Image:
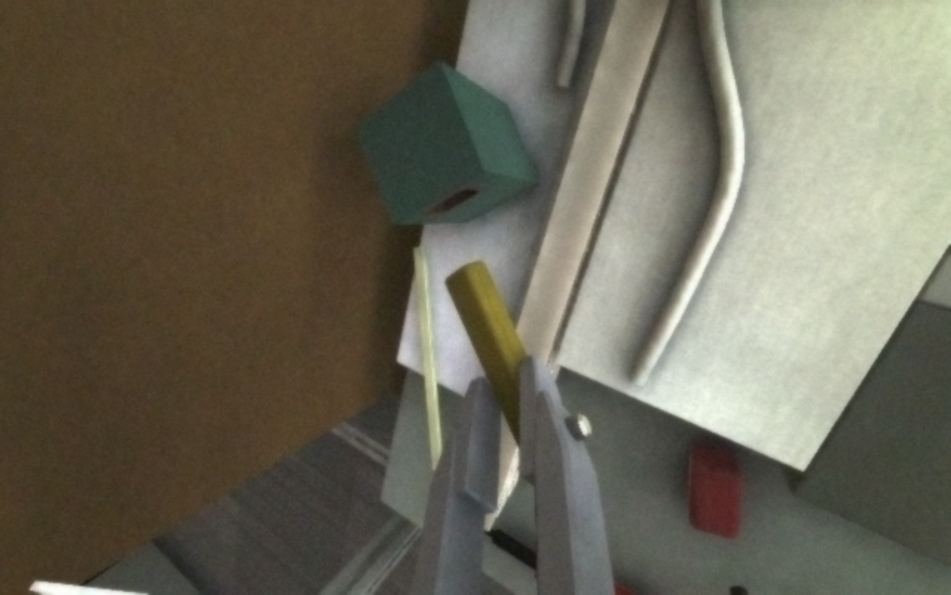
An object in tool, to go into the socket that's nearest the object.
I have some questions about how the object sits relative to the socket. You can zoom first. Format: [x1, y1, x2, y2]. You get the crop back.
[300, 90, 640, 430]
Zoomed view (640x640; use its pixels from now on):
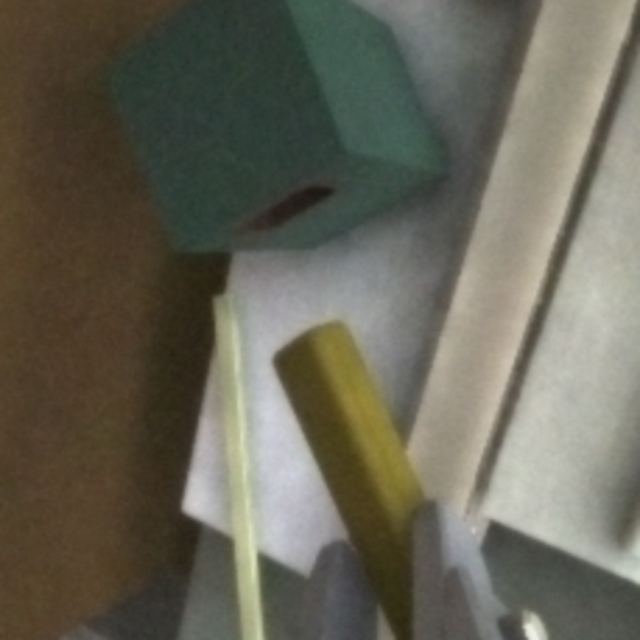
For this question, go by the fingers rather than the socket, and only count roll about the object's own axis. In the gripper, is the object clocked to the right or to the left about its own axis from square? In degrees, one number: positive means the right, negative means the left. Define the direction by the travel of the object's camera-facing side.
-23
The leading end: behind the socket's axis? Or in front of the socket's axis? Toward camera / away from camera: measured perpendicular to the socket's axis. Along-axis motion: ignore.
In front
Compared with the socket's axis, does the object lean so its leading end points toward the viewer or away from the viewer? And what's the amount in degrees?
Away, 4°
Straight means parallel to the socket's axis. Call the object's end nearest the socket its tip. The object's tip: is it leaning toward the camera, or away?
away
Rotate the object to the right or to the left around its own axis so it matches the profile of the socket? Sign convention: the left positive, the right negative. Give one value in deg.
-20
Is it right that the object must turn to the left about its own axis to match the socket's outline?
No
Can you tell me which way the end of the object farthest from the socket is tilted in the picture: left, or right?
Right
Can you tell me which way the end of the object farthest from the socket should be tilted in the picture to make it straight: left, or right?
Left
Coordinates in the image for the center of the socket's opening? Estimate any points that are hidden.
[287, 209]
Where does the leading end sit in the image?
[305, 336]
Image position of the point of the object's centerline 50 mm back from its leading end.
[397, 540]
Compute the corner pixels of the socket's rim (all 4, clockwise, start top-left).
[233, 230], [309, 185], [341, 189], [268, 231]
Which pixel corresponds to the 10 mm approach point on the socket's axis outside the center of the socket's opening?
[303, 248]
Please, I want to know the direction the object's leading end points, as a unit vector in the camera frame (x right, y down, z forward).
[-0.41, -0.91, 0.07]
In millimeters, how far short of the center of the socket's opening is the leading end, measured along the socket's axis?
30.5 mm
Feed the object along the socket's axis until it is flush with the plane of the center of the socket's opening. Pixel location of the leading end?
[254, 211]
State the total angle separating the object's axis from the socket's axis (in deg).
5°
